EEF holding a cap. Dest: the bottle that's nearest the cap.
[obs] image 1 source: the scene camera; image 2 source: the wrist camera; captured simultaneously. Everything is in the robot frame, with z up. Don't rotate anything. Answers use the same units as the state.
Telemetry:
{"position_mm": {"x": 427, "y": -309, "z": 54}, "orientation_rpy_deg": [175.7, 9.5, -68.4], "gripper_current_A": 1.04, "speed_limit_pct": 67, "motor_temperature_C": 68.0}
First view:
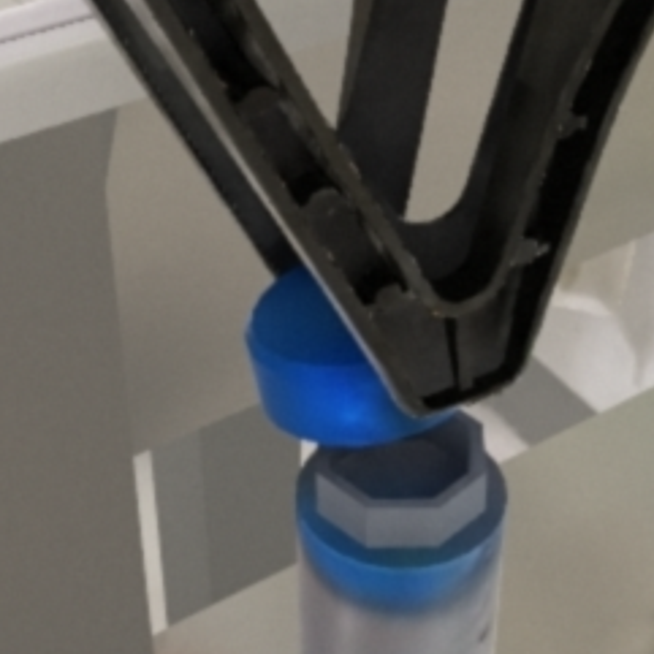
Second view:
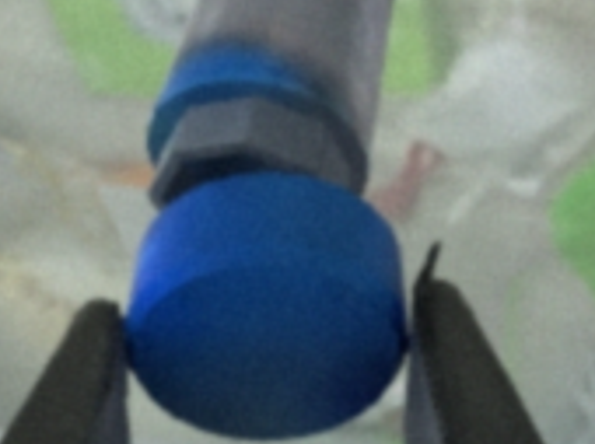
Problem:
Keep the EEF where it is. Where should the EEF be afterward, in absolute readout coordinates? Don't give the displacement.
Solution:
{"x": 427, "y": -309, "z": 54}
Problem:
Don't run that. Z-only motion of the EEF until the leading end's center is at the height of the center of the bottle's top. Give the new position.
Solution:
{"x": 427, "y": -309, "z": 46}
